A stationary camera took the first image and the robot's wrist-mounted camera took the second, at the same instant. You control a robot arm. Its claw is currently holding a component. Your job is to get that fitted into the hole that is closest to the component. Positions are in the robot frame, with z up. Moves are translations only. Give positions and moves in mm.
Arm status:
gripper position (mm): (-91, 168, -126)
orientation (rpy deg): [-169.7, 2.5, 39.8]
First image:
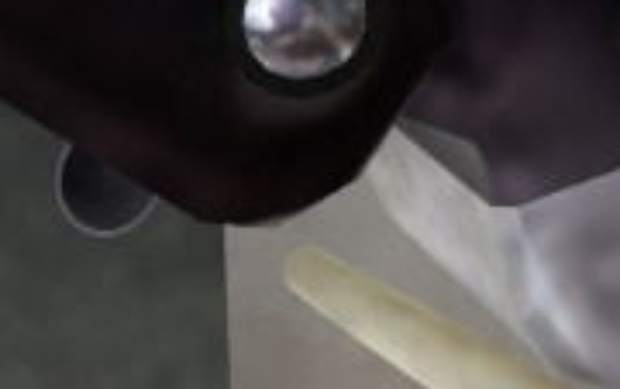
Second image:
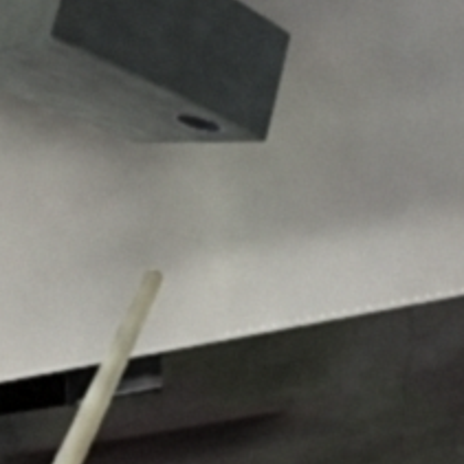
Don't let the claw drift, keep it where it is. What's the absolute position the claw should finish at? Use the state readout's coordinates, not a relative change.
(-91, 168, -126)
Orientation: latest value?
[-169.7, 2.5, 39.8]
